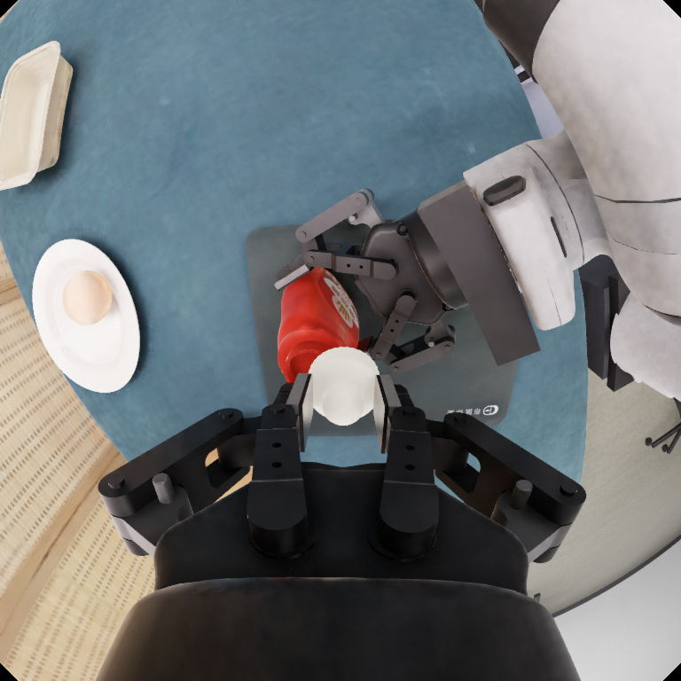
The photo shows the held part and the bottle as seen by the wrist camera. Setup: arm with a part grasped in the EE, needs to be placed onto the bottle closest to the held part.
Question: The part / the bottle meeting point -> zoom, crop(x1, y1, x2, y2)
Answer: crop(250, 260, 460, 470)
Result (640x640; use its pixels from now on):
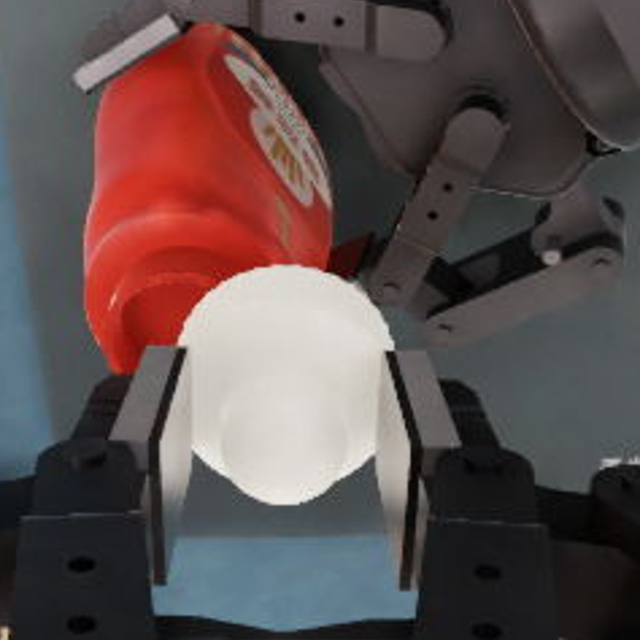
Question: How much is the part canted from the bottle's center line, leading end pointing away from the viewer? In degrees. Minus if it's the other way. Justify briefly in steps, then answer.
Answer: If it were straight, the part would be seen about 30° from end-on
It's seen about 30° from end-on
Its rear end leans 30 - 30 = 0°
So: 0
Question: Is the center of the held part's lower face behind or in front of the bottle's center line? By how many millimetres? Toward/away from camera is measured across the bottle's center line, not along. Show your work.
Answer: Leading end at [285, 363], bottle at [181, 344]
Gap along the axis ≈ 9.2 mm
Pushed straight on, it lands at [285, 339]
Its miss has a component of 17.5 px toward the viewer
Scale that way ≈ 4.71 px/mm
Offset = 17.5 / 4.71 = 3.7 mm
So: in front, 3.7 mm
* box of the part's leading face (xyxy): [176, 264, 394, 453]
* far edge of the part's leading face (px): [272, 452]
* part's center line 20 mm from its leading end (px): [284, 426]
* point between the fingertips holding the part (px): [284, 419]
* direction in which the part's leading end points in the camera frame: [0.02, -0.39, 0.92]
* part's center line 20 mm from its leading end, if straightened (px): [284, 426]
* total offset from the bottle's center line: 19.5 mm
